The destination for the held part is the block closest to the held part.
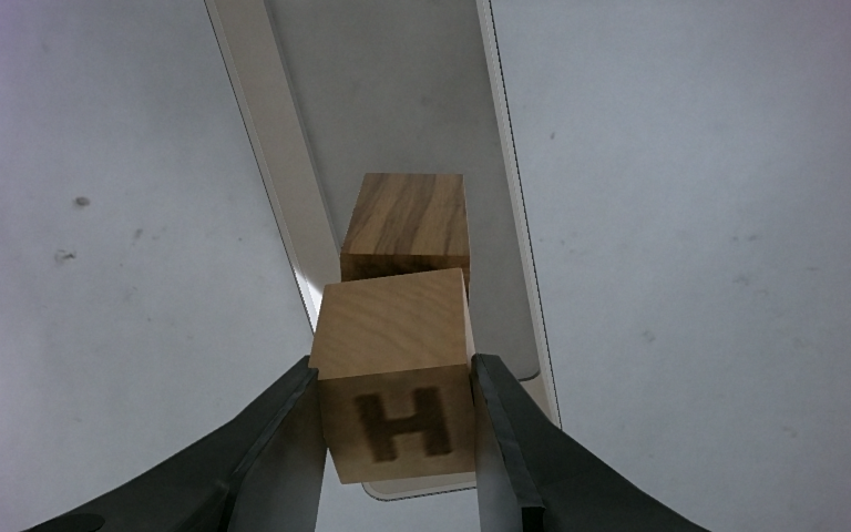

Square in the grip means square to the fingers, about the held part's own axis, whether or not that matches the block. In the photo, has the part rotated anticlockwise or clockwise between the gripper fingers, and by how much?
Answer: It has rotated 9° anticlockwise between the fingers.
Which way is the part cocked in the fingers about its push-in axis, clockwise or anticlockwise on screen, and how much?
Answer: anticlockwise, 9°
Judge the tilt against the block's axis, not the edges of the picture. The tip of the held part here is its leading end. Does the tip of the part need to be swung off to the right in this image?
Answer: Yes.
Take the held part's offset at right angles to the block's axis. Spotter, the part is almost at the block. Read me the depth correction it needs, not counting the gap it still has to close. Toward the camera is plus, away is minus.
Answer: +0.8 mm
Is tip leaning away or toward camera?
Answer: toward
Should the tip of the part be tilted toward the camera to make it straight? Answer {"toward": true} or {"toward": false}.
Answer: {"toward": false}
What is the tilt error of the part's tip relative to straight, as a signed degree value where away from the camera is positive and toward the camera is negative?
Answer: -10°
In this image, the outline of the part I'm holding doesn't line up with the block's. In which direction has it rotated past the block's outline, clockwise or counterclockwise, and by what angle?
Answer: Counterclockwise, 9°.
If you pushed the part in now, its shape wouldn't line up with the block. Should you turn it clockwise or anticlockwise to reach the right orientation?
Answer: Turn it clockwise.
